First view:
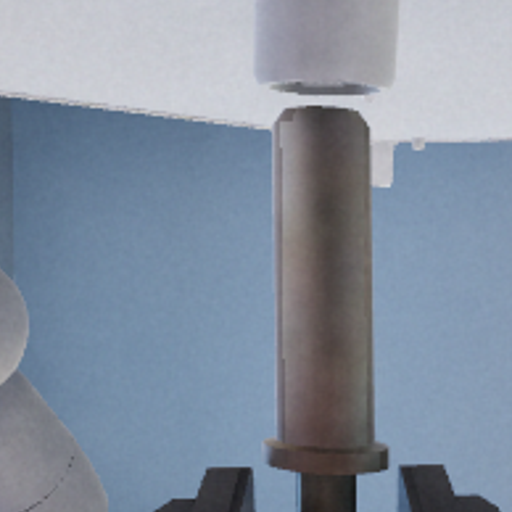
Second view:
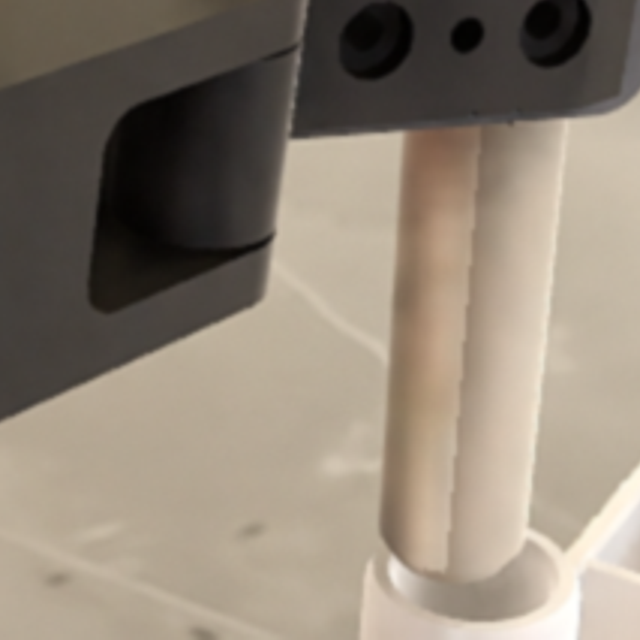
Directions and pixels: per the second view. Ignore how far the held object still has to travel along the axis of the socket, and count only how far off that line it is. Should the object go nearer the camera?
No
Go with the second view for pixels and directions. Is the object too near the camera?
Yes
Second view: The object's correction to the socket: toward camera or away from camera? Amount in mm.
Away from camera, 2 mm.
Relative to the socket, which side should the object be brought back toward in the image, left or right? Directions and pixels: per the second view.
Right
